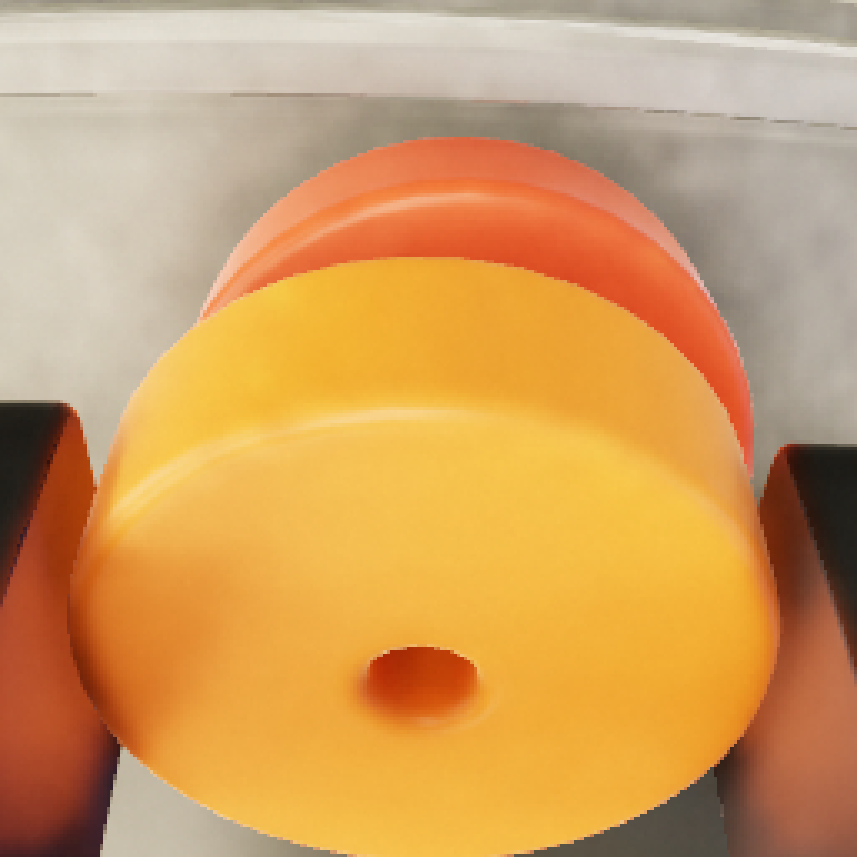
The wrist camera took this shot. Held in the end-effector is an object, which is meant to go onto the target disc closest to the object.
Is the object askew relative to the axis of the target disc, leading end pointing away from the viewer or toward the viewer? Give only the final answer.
Toward

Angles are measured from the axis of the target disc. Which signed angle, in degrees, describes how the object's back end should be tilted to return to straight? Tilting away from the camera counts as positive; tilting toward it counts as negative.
-13°

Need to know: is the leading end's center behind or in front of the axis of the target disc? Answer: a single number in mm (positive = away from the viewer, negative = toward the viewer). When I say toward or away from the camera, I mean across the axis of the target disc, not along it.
+0.3
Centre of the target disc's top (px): (461,479)
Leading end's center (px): (426,519)
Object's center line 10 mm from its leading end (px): (422,667)
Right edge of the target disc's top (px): (758,481)
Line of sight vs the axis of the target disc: 30°
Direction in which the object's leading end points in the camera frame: [-0.01, -0.64, 0.77]
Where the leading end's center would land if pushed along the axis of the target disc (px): (427,483)
